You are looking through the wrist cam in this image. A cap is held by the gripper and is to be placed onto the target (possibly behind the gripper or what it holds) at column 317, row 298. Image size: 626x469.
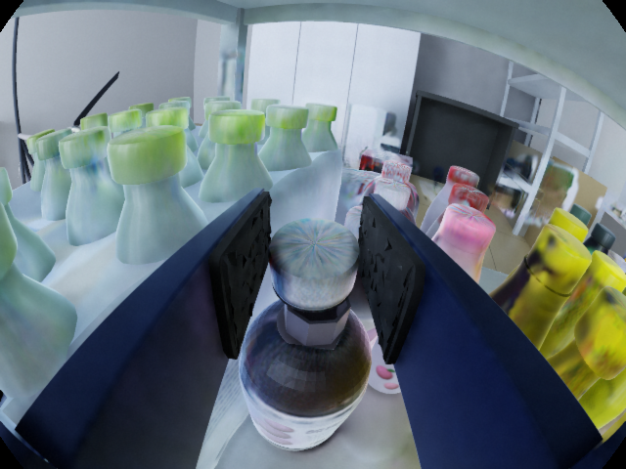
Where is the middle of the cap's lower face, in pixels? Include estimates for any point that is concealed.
(313, 277)
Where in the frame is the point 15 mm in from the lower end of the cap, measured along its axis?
(314, 250)
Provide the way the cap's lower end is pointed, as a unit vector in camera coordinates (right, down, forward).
[-0.02, 0.76, 0.65]
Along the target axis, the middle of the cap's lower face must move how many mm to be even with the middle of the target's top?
6.4 mm
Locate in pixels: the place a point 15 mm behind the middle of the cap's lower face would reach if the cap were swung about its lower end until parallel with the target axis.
(317, 246)
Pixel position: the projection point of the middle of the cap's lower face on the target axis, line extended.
(319, 286)
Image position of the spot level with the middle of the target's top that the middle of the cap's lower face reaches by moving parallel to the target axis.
(311, 289)
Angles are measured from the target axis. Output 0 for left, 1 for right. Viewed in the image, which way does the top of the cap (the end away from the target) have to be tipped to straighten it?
1
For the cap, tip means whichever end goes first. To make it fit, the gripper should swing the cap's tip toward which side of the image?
Left
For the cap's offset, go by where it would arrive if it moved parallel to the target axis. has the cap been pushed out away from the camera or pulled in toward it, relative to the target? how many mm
pushed out away from the camera, 4.5 mm
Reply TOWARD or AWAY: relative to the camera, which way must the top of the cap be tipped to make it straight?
AWAY
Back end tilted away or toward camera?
toward
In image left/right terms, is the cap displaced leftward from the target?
Yes
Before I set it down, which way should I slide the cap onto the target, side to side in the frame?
Right
